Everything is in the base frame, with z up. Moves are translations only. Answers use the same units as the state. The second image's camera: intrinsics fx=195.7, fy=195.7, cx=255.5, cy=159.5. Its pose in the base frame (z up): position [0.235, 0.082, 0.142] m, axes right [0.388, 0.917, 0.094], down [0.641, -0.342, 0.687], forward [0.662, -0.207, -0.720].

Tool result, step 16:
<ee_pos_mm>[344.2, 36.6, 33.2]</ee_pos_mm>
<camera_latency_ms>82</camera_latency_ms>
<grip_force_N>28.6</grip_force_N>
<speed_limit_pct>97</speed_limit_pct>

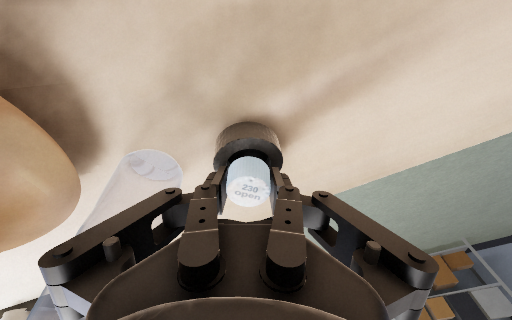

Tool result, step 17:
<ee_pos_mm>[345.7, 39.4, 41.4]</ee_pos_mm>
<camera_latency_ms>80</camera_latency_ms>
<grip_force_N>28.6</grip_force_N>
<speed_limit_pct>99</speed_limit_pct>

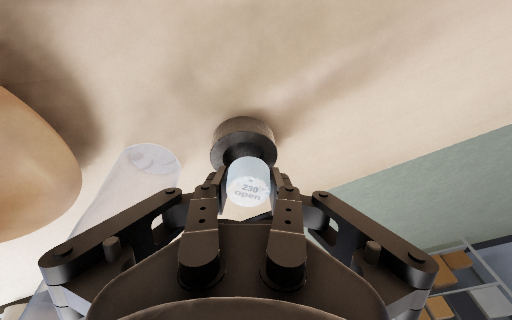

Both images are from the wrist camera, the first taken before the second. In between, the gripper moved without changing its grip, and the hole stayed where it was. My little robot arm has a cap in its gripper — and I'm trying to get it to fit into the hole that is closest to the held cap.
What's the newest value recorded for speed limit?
99%
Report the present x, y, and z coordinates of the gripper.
[345.7, 39.4, 41.4]
